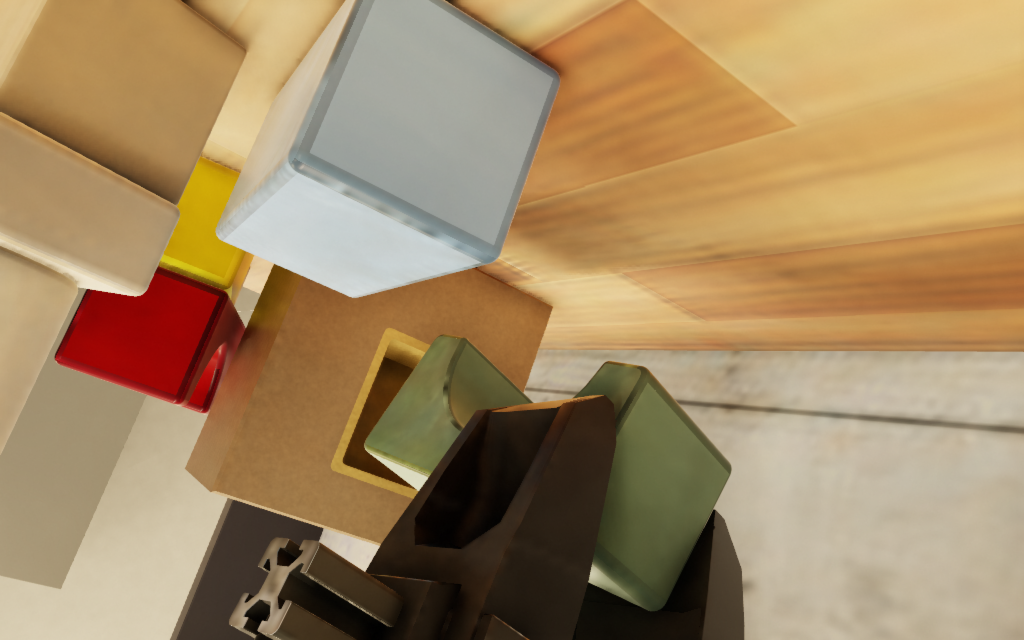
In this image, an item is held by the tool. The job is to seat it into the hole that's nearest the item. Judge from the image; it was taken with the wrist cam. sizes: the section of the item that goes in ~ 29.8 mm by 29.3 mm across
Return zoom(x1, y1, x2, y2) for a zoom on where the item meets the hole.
zoom(240, 120, 760, 640)
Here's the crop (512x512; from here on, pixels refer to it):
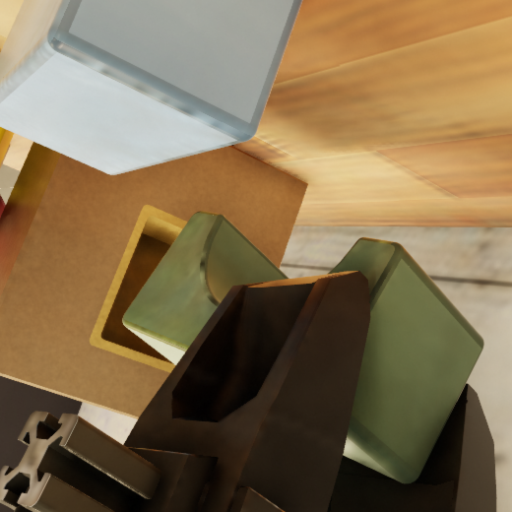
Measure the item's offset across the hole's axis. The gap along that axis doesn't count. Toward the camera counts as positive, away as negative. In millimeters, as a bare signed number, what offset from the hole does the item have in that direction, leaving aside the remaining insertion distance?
7
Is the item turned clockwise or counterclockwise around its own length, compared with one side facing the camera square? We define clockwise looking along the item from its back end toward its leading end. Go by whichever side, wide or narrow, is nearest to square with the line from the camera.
clockwise
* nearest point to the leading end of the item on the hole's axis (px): (230,305)
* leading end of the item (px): (201,301)
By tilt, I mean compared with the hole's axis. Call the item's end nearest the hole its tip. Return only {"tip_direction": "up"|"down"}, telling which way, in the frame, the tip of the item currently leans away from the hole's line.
{"tip_direction": "up"}
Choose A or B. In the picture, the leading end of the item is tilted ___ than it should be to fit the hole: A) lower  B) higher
B
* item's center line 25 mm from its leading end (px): (273,323)
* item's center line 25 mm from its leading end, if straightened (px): (253,309)
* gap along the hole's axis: 29 mm
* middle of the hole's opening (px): (182,297)
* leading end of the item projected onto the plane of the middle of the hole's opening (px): (156,294)
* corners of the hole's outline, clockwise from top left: (148,213), (257,261), (215,379), (99,338)
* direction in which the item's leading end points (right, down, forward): [-0.62, -0.07, 0.78]
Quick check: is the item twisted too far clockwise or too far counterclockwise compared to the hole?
clockwise
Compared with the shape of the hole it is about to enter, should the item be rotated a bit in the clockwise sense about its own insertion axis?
No
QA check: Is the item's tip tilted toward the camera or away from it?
The tip is tilted 12° toward the camera.
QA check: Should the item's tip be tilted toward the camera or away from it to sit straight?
The tip should be tilted 12° away from the camera.
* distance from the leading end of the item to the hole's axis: 7 mm
